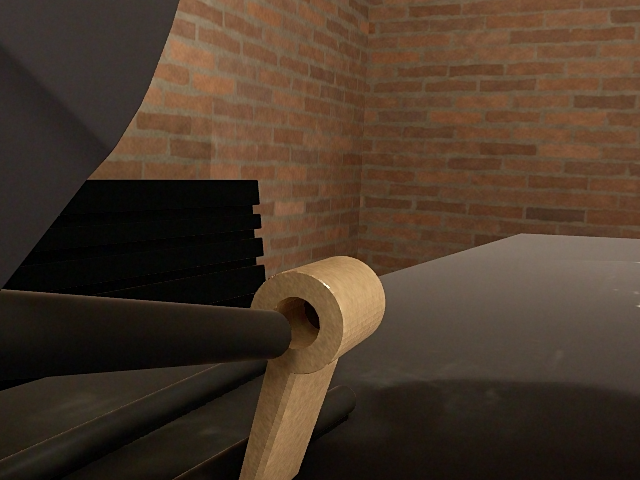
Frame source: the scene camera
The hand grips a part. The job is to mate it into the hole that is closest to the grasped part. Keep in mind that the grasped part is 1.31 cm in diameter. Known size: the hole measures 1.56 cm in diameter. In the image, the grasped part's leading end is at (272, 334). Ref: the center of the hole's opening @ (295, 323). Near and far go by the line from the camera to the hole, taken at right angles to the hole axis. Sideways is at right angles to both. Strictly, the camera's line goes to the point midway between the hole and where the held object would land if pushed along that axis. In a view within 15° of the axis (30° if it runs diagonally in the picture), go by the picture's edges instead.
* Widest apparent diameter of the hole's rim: 54 px
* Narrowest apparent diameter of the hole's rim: 47 px
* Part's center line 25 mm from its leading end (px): (229, 334)
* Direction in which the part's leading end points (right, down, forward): [0.36, 0.13, 0.93]
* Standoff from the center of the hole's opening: 14.6 mm
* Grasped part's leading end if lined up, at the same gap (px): (273, 333)
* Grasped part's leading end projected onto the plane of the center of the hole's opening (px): (294, 323)
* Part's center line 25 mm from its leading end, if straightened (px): (227, 356)
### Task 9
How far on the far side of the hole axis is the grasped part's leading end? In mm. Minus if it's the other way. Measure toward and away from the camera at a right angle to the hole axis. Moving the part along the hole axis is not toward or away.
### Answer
+0.3
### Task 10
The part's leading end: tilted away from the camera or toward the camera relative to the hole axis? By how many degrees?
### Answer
6 degrees away
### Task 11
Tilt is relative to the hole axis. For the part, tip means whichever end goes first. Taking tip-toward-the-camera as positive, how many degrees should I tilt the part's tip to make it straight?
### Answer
6 degrees
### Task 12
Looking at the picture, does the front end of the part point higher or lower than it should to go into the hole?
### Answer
lower
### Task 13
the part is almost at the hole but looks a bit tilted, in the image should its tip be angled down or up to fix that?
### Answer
its tip should be angled up.
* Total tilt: 12 degrees
